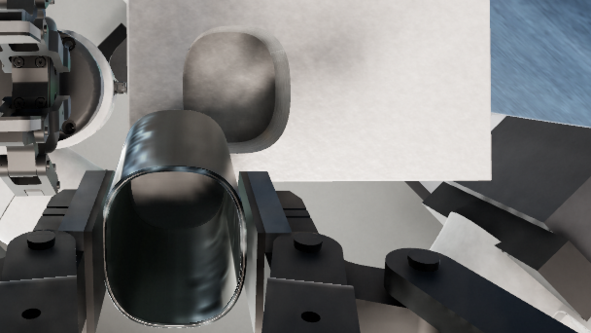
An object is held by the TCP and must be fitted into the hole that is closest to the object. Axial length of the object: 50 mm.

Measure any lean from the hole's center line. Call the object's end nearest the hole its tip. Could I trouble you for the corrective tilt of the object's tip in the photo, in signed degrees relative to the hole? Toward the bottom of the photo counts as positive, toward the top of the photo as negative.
+11°

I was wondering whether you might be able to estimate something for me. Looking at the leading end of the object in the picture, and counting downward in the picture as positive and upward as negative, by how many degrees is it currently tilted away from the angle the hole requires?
-11°

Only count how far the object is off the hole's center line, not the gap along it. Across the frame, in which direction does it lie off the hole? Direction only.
left

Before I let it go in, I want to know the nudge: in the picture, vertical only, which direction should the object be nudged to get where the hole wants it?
Up
